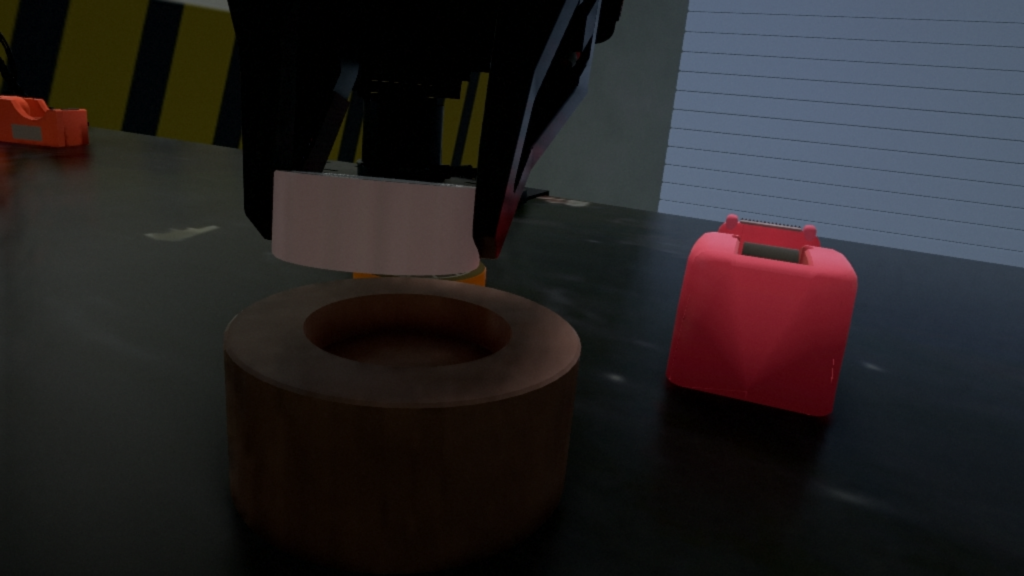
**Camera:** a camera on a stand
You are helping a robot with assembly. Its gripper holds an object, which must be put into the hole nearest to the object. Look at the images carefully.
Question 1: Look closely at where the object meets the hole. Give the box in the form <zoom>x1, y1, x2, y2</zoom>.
<zoom>190, 100, 620, 530</zoom>
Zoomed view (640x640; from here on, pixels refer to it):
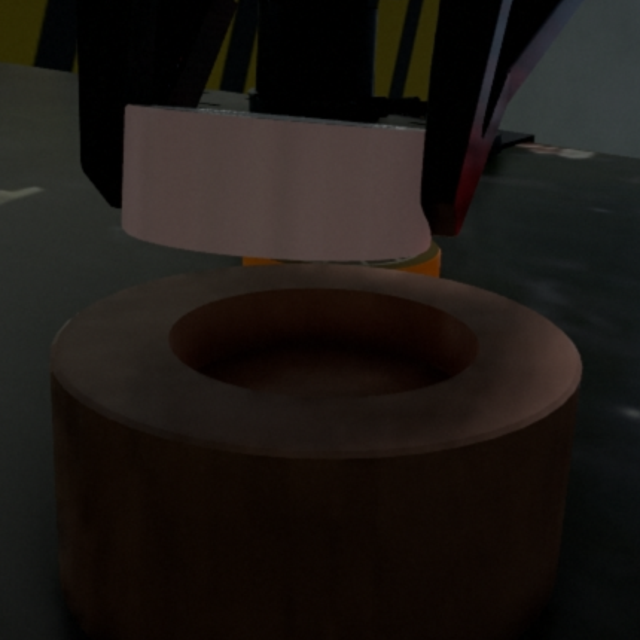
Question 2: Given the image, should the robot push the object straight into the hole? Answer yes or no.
No. Swing the object's top 7° nearer to the camera, pivoting on its leading end. Move the object 7.4 mm to the right and 2.4 mm nearer to the camera. Then slide it straight in.
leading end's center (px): (280,236)
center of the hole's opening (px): (327,335)
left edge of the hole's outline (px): (169,331)
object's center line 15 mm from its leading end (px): (286,133)
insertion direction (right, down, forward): [-0.08, 0.95, 0.29]
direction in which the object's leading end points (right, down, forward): [-0.09, 0.98, 0.16]
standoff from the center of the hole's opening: 14.4 mm
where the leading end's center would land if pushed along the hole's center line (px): (278,328)
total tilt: 7°
